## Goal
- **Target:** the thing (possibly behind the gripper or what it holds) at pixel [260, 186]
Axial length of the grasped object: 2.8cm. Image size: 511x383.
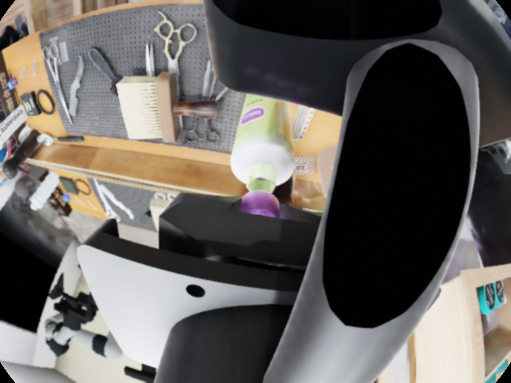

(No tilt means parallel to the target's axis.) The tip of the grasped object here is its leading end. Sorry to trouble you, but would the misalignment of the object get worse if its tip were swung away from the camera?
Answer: Yes

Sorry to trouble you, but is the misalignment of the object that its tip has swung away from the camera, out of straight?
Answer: Yes
